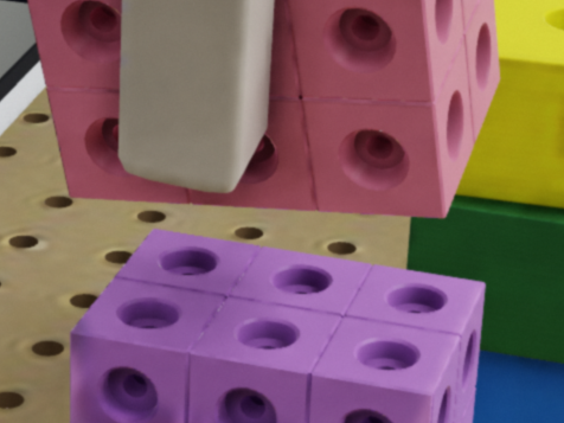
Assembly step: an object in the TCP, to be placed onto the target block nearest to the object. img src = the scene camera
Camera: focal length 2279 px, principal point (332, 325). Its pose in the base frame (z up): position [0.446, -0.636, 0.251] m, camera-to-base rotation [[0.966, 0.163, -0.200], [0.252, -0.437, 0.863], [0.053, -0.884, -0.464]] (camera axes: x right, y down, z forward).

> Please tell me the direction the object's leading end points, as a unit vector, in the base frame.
[0.12, 0.19, -0.98]
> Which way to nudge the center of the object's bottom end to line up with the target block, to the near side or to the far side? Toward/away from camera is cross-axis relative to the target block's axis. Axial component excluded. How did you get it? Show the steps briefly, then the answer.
Leading end at (289, 138), target block at (284, 305)
Gap along the axis ≈ 28.8 mm
Pushed straight on, it lands at (281, 300)
Its miss has a component of 4.6 px to the far side
Scale that way ≈ 2.79 px/mm
Offset = 4.6 / 2.79 = 1.6 mm
Answer: near side
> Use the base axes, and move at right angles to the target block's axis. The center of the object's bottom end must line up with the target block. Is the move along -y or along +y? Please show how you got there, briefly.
Move right ≈ 0.5 mm, along [0.97, 0.25, 0.00]
Move to the far side ≈ -1.7 mm, along [-0.25, 0.97, 0.00]
y: 0.5 × 0.25 + -1.7 × 0.97 = -1.5 mm
Answer: -y
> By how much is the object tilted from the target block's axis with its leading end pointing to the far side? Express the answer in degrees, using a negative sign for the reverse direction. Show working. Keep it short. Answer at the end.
If it were straight, the object would be seen about 67° from end-on
It's seen about 59° from end-on
Its top leans 67 - 59 = 8° to the near side, so its leading end points to the far side
Answer: 8
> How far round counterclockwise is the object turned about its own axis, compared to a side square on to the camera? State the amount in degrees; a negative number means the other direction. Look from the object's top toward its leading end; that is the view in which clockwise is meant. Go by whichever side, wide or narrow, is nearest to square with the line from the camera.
-20
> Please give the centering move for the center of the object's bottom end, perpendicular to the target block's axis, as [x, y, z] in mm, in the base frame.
[0.9, -1.5, 0.0]
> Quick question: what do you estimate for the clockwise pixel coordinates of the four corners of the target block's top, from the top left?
(151, 226), (488, 280), (435, 395), (66, 331)
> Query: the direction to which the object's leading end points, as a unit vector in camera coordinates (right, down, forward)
[0.11, 0.80, 0.59]
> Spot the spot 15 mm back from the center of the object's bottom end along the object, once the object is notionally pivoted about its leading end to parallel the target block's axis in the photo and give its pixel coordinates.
(293, 48)
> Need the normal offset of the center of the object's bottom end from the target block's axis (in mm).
1.7 mm
